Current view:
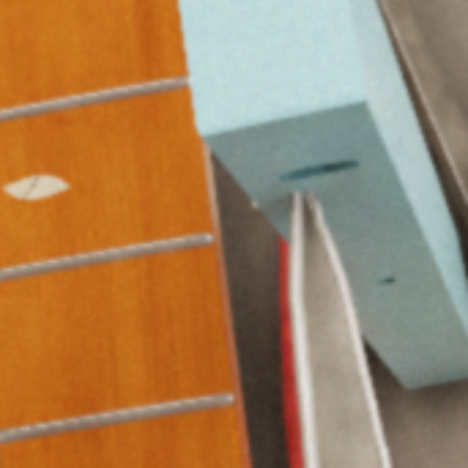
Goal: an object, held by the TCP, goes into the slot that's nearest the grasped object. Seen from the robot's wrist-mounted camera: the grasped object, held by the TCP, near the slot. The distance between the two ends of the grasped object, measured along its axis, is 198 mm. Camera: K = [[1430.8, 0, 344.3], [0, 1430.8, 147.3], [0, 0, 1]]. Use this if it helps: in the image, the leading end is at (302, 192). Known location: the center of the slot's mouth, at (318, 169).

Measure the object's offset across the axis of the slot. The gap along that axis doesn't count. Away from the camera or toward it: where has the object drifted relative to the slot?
Away from it
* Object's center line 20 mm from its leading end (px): (331, 373)
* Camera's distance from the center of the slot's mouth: 14.7 cm
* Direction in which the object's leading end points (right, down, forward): [-0.16, -0.89, 0.43]
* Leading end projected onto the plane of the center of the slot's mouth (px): (301, 188)
